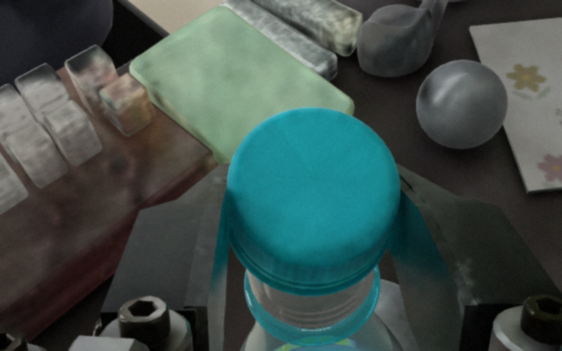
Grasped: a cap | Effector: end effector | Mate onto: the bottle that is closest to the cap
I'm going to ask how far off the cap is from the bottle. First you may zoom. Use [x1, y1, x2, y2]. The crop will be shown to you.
[190, 71, 470, 351]
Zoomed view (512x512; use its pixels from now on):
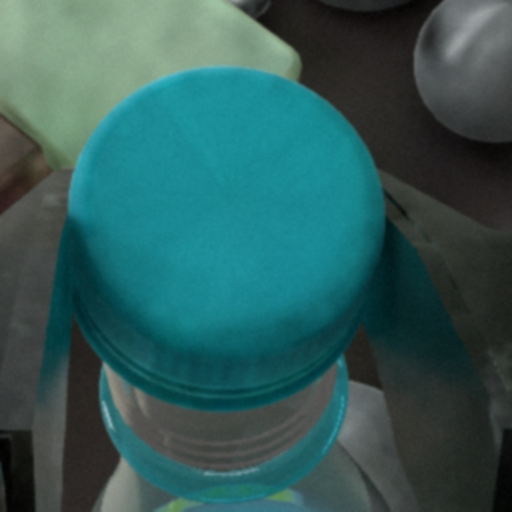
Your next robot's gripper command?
Swing the cap's rear end 5° left and 13° away from the camera, pivoting on its bottom. Shift the cap 3 mm toward the camera. Then guide it straight on.
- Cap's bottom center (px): [217, 263]
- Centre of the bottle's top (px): [217, 316]
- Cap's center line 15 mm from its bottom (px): [226, 207]
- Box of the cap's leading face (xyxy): [64, 126, 368, 413]
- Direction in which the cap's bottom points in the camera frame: [-0.02, 0.40, 0.92]
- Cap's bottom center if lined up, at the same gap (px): [214, 286]
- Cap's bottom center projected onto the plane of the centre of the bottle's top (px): [219, 293]
